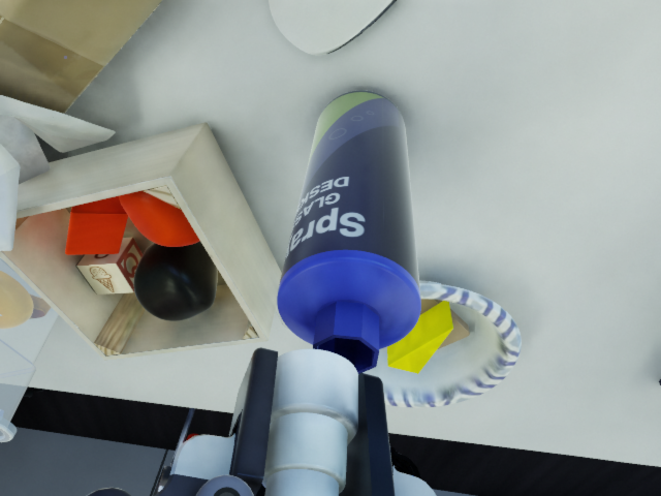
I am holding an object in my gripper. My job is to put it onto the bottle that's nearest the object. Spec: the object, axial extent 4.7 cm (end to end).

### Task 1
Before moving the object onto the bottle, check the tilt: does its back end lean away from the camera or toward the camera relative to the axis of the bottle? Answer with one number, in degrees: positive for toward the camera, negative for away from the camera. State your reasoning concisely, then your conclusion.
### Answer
Leading end at [312, 375]
30 mm back along its center line: [304, 480]
If it were straight, that would be at [299, 480]
The difference has a component of 0.4 px toward the camera
At about 1.63 px/mm, that's 0.4 / 1.63 = 0.2 mm
Its back end leans asin(0.2 / 30) = 0° that way
So: 0
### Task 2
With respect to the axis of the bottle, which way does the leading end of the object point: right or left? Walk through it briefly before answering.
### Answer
Leading end at [312, 375]
30 mm back along its center line: [304, 480]
If it were straight, that would be at [299, 480]
The difference has a component of 4.7 px right
At about 4.02 px/mm, that's 4.7 / 4.02 = 1.2 mm
Its back end leans asin(1.2 / 30) = 2° that way, so its leading end points left
So: left
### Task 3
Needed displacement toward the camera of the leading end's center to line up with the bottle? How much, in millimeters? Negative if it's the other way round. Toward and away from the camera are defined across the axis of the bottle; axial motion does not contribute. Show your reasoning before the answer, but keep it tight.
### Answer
Leading end at [312, 375], bottle at [345, 356]
Gap along the axis ≈ 9.6 mm
Pushed straight on, it lands at [316, 349]
Its miss has a component of 3.8 px toward the camera
Scale that way ≈ 1.88 px/mm
Offset = 3.8 / 1.88 = 2.0 mm
So: -2.0
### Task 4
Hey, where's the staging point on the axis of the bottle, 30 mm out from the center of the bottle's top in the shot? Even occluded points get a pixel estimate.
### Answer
[339, 450]
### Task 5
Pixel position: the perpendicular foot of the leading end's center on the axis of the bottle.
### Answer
[343, 382]
